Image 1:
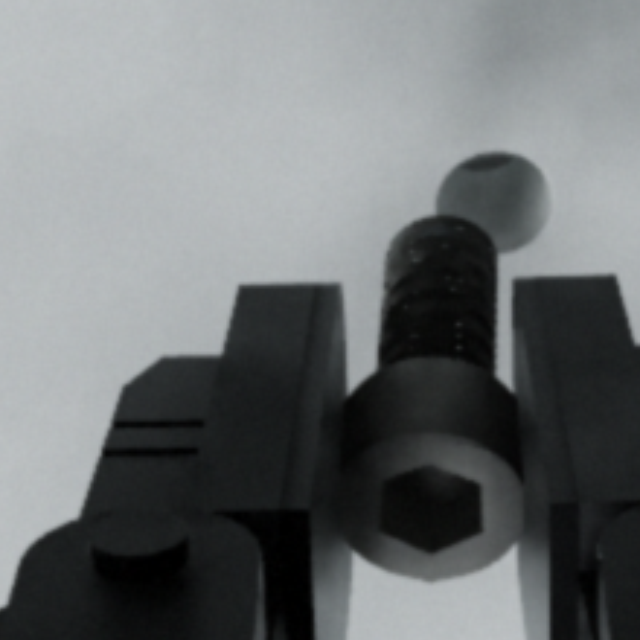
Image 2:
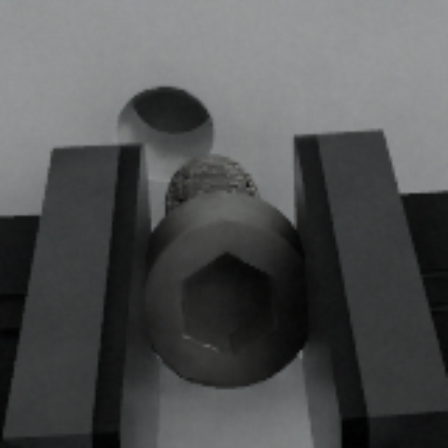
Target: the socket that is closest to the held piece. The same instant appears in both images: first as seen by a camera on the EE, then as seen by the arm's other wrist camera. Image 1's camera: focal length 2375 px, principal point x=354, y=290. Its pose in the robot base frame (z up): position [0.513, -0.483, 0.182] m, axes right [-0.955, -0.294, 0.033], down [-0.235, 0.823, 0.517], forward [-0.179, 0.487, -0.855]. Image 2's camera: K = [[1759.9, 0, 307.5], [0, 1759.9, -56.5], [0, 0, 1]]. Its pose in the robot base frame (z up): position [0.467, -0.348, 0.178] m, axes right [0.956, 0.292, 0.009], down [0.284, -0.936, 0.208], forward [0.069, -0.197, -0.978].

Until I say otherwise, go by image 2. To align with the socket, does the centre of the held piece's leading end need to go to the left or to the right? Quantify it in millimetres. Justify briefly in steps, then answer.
Leading end at x=212, y=200, socket at x=164, y=134
Gap along the axis ≈ 11.8 mm
Pushed straight in, it lands at x=217, y=156
Its miss has a component of 56.3 px to the right
Scale that way ≈ 10.62 px/mm
Offset = 56.3 / 10.62 = 5.3 mm
Answer: Left, 5.3 mm
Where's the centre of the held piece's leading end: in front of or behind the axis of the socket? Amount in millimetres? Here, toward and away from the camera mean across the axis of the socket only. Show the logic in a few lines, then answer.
Image 2: leading end at x=212, y=200, socket at x=164, y=134
Image 1: leading end at x=441, y=256, socket at x=494, y=204
Let g be the gap along the axis, d the offset away from image 2's camera, and s the offset to the right in image 2
s ≈ 5.3 mm
In image 2 it looks 4.8 mm out along the axis: 0.32 g + 0.95 d - 0.05 s = 4.8
In image 1 it looks 3.2 mm out along the axis: 0.49 g - 0.81 d - 0.31 s = 3.2
Solving: g = 12.0 mm, d = 1.3 mm
Answer: Behind, 1.3 mm
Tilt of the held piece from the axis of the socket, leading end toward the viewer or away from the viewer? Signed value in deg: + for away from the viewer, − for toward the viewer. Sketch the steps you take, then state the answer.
Leading end at x=212, y=200
20 mm back along its center line: x=223, y=270
If it were straight, that would be at x=200, y=292
The difference has a component of 23.9 px toward the viewer
At about 12.24 px/mm, that's 23.9 / 12.24 = 2.0 mm
Its rear end leans asin(2.0 / 20) = 6° that way, so its leading end points away from the viewer
Answer: 6
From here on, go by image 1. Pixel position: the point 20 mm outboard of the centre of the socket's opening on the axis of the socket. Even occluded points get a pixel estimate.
x=518, y=340
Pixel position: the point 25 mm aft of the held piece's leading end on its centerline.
x=431, y=477
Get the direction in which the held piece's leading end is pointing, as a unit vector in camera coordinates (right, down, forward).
[0.06, -0.59, 0.81]
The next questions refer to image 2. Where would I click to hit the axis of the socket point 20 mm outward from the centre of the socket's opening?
x=147, y=209
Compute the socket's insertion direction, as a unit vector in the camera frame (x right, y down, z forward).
[-0.01, -0.21, 0.98]
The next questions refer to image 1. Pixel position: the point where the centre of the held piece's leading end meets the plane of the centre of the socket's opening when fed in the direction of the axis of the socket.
x=432, y=180
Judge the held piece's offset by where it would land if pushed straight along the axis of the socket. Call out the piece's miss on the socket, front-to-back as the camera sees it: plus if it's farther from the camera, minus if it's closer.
-3.0 mm
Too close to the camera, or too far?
Too close.
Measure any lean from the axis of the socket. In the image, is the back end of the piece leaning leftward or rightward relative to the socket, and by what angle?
Leftward, 6°
